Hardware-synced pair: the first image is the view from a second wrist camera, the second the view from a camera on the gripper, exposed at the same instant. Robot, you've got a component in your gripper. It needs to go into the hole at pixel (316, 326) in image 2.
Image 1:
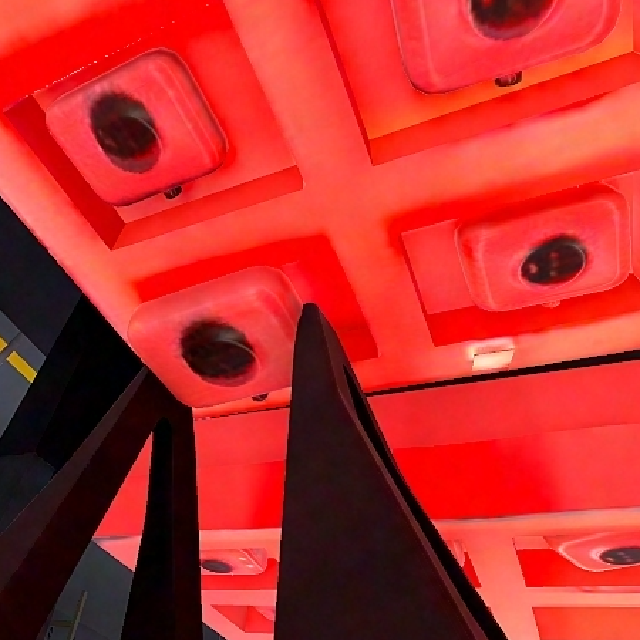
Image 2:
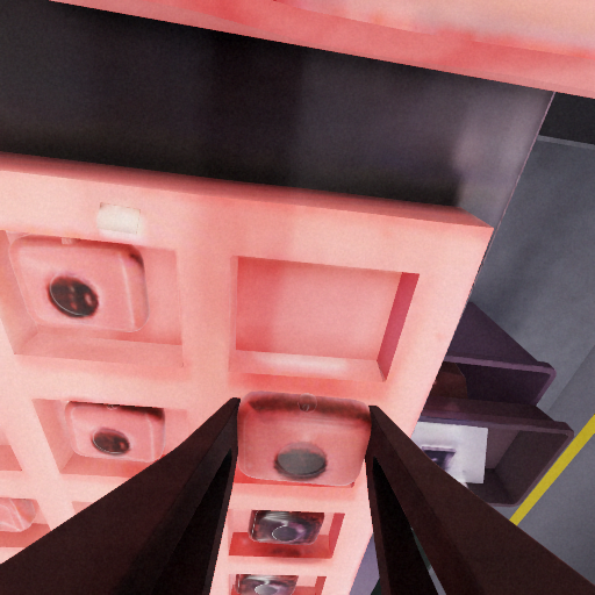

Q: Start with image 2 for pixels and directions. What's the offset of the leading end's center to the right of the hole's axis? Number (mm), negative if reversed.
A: -8

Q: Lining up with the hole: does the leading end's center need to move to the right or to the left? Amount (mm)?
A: 8 mm right

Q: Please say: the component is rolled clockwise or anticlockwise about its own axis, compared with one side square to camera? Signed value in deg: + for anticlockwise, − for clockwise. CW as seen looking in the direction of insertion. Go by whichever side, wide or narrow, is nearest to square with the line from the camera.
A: -4

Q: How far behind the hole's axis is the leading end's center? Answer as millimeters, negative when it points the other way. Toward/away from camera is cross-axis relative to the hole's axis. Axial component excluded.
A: 26

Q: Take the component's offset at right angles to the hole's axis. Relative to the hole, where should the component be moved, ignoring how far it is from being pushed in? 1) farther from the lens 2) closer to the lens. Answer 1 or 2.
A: 2

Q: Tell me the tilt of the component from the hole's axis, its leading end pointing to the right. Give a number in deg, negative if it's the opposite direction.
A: 3

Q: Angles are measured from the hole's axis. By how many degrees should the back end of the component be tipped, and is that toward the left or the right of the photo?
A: 3°, toward the right.

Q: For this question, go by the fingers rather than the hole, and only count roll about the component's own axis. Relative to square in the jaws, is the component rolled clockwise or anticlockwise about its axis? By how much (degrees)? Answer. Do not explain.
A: 3° clockwise

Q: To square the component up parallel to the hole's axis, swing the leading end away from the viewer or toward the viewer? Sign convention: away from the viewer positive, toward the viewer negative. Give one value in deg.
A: 0
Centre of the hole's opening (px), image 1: [266, 328]
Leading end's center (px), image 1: [229, 329]
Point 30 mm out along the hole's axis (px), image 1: [259, 417]
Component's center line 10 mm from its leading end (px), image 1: [225, 363]
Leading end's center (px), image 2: [302, 429]
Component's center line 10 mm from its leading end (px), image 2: [301, 457]
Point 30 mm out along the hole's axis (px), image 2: [324, 386]
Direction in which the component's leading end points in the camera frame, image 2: [0.04, -0.49, 0.87]
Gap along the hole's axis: 23 mm
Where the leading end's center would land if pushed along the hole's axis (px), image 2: [300, 381]
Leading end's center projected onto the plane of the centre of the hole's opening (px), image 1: [239, 268]
